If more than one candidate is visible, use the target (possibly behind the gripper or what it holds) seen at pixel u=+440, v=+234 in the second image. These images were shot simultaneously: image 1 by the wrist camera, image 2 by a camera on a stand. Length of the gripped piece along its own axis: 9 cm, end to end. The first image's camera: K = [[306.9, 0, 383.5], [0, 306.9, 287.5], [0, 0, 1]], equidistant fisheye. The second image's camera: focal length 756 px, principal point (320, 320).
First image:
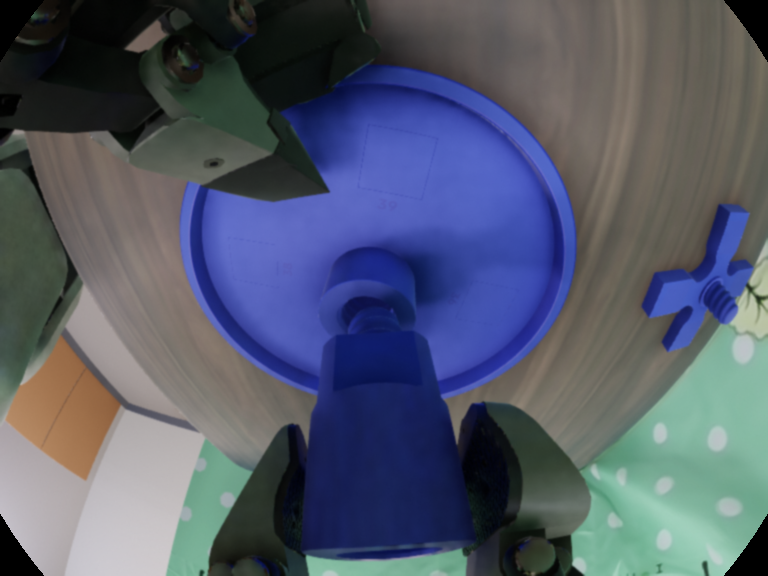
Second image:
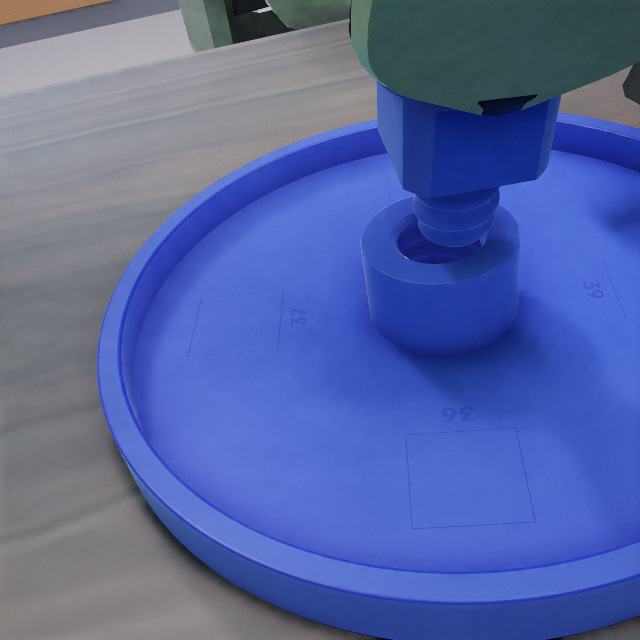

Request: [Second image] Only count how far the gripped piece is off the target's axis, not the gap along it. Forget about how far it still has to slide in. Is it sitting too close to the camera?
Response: Yes
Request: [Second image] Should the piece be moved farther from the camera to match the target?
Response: Yes
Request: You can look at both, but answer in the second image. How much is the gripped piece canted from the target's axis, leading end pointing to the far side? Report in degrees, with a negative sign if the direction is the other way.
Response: 6
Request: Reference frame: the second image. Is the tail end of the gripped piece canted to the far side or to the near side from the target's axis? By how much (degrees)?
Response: near side, 6°
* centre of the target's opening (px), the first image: (366, 318)
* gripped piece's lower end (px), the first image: (374, 321)
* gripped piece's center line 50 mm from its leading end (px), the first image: (380, 425)
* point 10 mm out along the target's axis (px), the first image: (364, 335)
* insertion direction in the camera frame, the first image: [0.05, -0.62, 0.78]
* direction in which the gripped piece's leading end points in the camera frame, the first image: [-0.06, -0.57, 0.82]
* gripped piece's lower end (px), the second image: (451, 228)
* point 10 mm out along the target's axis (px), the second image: (438, 203)
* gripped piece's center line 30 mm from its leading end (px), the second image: (459, 132)
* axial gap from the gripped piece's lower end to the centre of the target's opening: 0.38 cm
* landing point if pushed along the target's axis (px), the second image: (452, 239)
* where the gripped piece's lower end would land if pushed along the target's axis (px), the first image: (374, 315)
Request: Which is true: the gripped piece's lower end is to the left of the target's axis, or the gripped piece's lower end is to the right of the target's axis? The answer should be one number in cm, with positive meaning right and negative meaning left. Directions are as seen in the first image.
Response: 0.34
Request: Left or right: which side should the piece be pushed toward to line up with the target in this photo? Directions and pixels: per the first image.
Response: left
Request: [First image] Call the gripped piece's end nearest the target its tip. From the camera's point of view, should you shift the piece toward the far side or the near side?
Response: The far side
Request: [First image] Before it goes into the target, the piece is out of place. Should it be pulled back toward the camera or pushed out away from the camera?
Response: Pushed out
